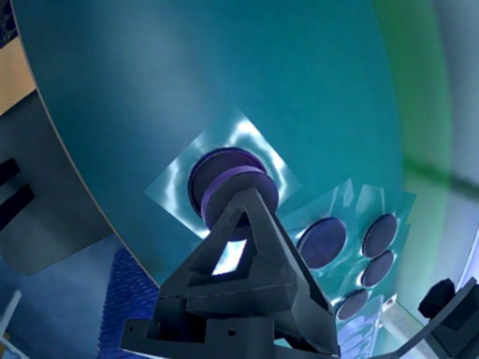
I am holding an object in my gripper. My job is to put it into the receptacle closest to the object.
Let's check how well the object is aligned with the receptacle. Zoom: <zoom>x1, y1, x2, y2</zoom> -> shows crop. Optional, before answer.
<zoom>140, 110, 290, 260</zoom>
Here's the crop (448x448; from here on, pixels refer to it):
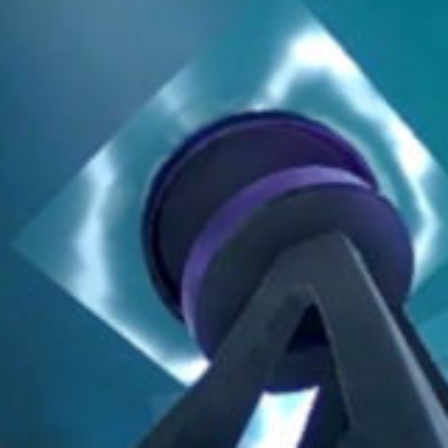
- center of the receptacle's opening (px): (269,240)
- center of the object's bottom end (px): (291,272)
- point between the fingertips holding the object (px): (346,280)
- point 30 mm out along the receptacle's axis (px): (305,291)
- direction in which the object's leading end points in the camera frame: [-0.42, -0.40, 0.82]
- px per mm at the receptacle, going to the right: 3.9
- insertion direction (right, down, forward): [-0.28, -0.32, 0.90]
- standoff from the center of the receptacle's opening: 11.3 mm
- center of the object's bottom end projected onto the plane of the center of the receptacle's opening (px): (278,254)
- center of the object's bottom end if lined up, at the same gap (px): (281,257)
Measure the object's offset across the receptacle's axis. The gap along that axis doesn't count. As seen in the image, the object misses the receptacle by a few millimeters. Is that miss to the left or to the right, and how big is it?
To the right, 2.2 mm
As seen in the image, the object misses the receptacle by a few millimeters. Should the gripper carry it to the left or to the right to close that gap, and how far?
To the left, 2.2 mm
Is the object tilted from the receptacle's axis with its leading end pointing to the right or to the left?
left
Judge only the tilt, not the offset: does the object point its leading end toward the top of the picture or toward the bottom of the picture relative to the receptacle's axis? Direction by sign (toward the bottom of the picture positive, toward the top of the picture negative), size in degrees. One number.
-5
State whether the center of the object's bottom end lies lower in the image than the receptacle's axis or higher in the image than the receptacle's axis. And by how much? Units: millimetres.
4.1 mm lower
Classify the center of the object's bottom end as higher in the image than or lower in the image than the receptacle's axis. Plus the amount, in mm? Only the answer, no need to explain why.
4.1 mm lower
